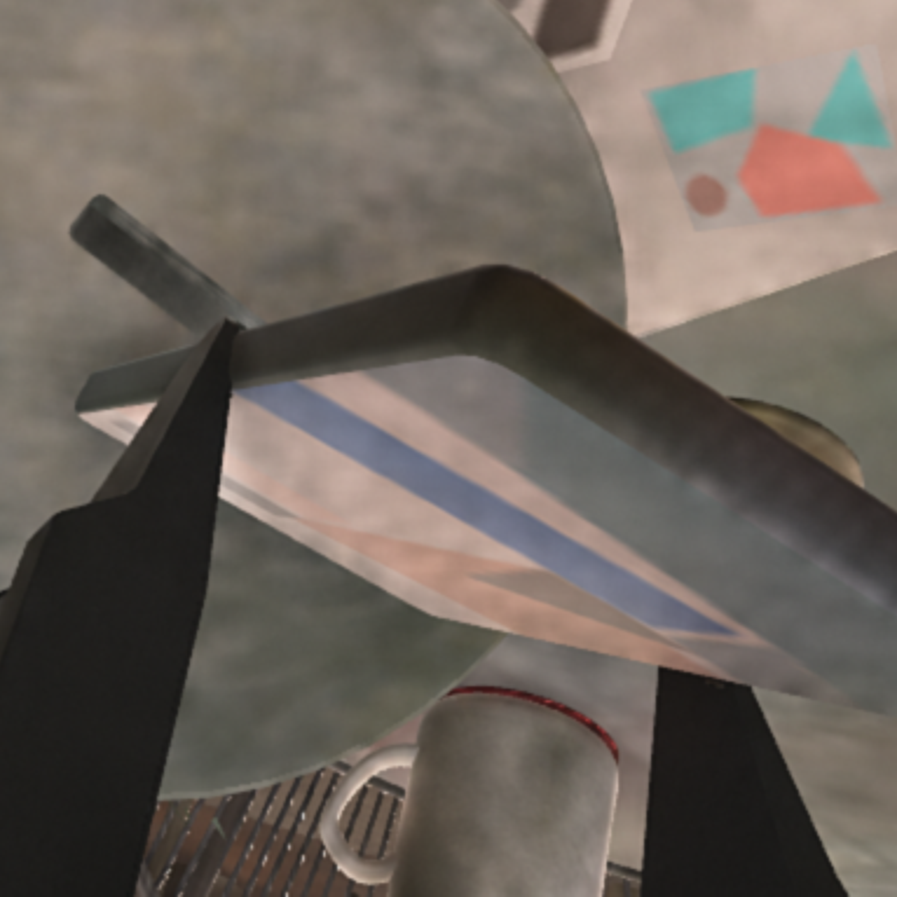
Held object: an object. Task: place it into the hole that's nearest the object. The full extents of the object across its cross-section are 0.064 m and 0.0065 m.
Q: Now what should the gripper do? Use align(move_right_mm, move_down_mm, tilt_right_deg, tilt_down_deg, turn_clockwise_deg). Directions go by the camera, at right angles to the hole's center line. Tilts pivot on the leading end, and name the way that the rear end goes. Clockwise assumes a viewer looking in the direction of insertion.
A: align(0.3, -21.0, -3, 14, 6)
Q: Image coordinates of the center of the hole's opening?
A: [251, 344]
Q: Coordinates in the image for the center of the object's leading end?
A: [266, 497]
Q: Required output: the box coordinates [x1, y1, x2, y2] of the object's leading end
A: [70, 372, 442, 614]
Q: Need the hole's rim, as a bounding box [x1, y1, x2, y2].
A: [64, 189, 418, 484]
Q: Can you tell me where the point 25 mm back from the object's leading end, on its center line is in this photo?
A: [339, 502]
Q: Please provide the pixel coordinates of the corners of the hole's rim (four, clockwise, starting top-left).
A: [99, 189], [418, 443], [389, 484], [64, 233]
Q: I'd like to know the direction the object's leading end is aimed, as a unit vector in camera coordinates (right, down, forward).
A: [-0.42, 0.23, 0.88]
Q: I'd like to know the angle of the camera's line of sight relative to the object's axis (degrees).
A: 21.8
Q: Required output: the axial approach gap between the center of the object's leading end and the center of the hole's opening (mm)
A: 7
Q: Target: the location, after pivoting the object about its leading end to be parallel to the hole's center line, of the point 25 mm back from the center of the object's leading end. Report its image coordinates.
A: [331, 555]
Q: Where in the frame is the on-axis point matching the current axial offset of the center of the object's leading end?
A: [267, 353]
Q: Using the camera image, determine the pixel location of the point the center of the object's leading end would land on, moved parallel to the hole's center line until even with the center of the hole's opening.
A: [250, 484]
